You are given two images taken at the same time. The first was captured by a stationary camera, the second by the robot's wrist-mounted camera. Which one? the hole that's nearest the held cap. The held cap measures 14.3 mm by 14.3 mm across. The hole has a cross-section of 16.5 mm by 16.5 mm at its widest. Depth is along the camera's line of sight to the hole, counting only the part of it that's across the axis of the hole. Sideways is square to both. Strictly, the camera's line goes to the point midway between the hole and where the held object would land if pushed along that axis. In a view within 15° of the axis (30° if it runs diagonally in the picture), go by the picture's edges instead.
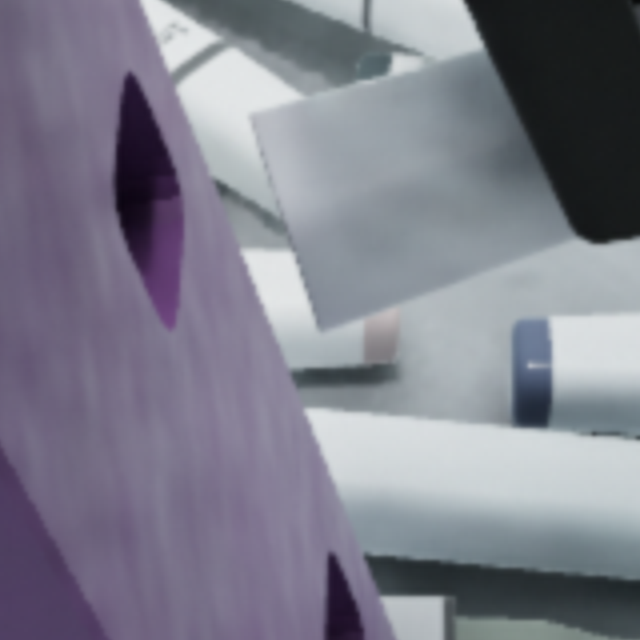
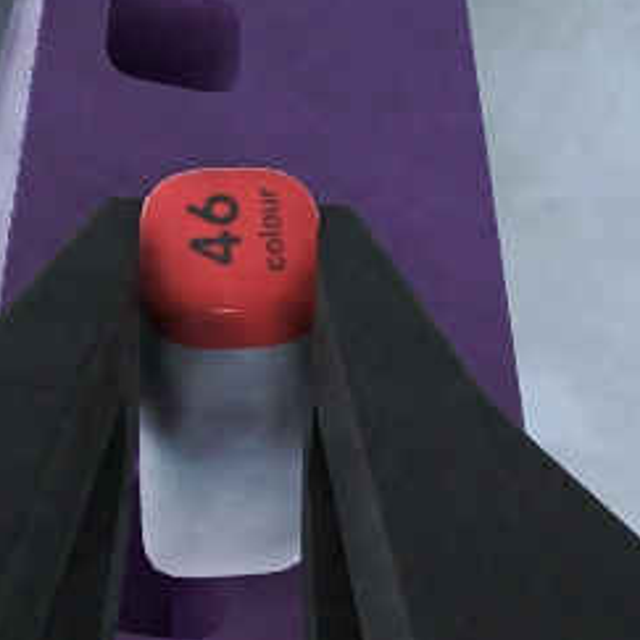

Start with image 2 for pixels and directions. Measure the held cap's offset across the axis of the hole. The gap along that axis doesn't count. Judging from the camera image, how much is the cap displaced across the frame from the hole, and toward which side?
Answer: 3.9 mm toward the right
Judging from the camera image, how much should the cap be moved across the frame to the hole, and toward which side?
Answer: 3.9 mm toward the left
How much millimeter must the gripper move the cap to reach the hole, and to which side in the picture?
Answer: 3.9 mm to the left
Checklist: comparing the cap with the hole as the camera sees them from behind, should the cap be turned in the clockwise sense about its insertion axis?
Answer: Yes
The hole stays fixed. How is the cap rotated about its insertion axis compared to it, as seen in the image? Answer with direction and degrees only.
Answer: counterclockwise 4.6 degrees
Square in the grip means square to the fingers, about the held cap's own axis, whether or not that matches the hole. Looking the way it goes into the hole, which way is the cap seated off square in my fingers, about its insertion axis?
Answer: Counterclockwise
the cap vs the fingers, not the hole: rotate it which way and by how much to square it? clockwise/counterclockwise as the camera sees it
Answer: clockwise, 6.4°
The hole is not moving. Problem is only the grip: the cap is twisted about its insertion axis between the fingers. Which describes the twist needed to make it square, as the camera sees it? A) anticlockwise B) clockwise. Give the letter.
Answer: B
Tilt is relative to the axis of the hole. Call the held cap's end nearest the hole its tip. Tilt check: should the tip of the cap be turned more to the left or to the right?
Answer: left
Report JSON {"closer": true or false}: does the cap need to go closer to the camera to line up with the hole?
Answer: {"closer": true}
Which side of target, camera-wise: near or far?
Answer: Far.
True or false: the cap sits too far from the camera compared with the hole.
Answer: True
